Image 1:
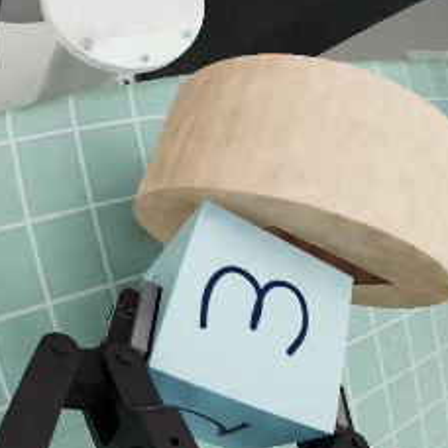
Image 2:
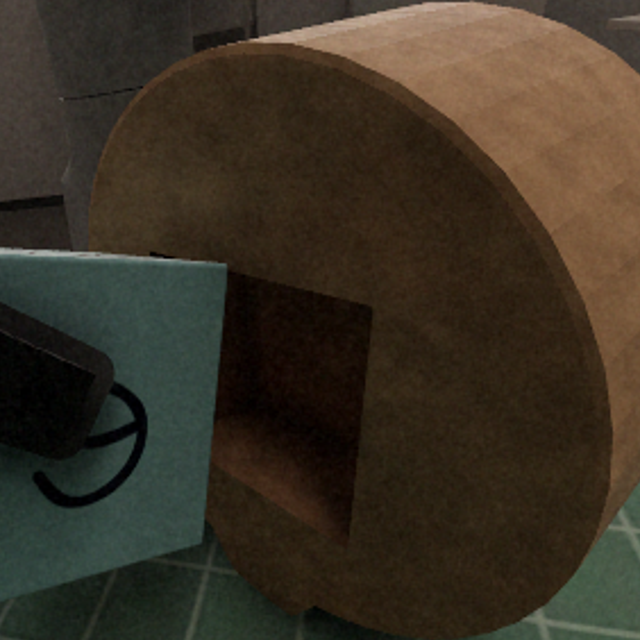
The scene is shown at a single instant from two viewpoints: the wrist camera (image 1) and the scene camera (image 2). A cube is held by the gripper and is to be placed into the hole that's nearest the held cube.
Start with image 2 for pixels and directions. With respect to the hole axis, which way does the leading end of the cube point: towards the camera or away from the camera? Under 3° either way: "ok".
away
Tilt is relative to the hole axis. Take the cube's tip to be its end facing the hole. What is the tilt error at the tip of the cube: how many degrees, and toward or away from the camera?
6° away from the camera
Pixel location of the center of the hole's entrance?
(246, 397)
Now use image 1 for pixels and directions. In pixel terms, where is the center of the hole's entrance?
(290, 262)
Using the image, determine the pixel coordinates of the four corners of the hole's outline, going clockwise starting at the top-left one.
(195, 242), (273, 225), (394, 284), (302, 286)
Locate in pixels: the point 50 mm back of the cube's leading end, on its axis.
(213, 382)
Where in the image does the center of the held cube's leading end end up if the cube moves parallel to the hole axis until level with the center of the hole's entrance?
(250, 242)
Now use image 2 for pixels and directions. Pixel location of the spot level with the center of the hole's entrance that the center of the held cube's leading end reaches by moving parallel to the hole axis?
(186, 361)
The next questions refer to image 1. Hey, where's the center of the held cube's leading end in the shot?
(241, 275)
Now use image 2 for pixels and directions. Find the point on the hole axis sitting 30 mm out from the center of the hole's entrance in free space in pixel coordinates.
(162, 451)
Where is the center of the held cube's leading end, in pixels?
(146, 383)
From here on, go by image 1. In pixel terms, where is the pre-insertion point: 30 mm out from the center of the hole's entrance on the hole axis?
(274, 323)
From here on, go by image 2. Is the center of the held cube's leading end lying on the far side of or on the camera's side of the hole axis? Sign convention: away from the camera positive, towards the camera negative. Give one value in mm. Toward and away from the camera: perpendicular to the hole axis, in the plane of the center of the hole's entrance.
17.6
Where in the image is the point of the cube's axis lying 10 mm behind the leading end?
(116, 386)
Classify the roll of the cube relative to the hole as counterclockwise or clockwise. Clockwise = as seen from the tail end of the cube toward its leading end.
counterclockwise
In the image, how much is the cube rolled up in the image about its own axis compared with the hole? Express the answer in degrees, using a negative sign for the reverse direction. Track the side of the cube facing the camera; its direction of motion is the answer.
8
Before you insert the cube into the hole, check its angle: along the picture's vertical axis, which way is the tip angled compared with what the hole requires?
Down
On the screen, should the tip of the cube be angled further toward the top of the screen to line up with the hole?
Yes
